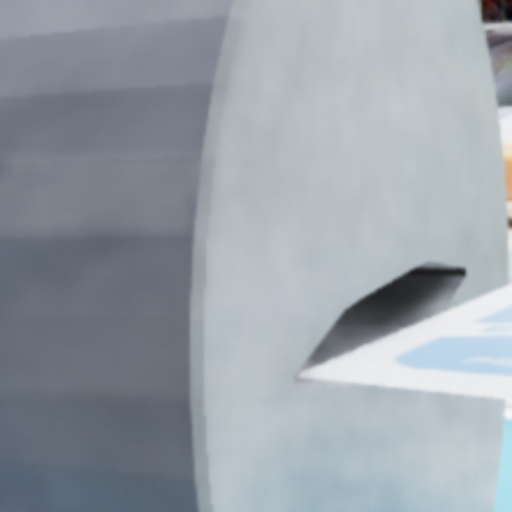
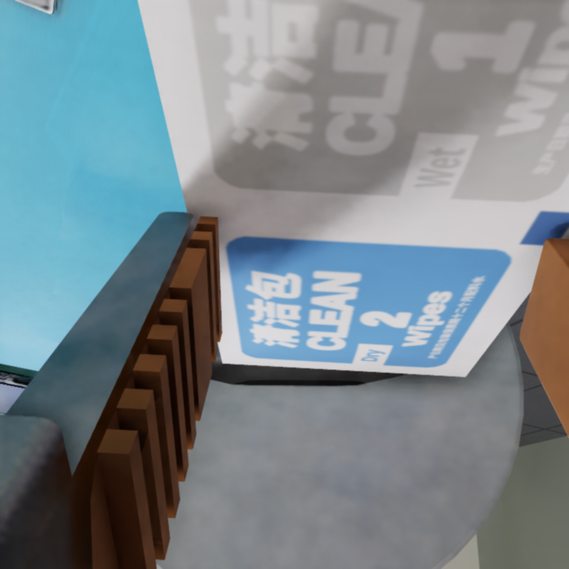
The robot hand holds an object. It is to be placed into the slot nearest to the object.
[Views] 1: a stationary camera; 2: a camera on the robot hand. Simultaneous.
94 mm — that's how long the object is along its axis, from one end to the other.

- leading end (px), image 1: (431, 318)
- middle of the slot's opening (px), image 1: (391, 319)
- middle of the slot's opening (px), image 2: (293, 369)
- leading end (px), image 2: (343, 369)
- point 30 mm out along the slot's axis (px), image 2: (268, 300)
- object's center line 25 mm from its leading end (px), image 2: (358, 308)
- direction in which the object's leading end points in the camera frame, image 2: [0.00, 0.49, 0.87]
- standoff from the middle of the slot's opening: 6.0 mm
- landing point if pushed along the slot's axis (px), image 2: (344, 380)
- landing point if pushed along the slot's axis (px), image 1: (353, 316)
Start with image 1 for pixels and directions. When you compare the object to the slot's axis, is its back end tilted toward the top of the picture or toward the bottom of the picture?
down
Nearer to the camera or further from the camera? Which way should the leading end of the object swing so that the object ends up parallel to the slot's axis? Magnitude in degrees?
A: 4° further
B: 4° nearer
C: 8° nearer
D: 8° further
C
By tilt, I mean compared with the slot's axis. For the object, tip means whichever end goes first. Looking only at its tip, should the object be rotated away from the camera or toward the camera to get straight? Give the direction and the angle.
Toward the camera, 8°
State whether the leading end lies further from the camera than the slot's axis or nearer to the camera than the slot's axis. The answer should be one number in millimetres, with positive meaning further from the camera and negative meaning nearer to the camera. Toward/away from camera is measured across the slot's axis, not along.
-10.4
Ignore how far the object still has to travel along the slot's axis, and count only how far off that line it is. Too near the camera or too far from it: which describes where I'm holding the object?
Too near the camera.
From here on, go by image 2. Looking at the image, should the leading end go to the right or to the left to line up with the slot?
left
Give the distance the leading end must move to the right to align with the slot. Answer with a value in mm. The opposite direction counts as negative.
-9.2
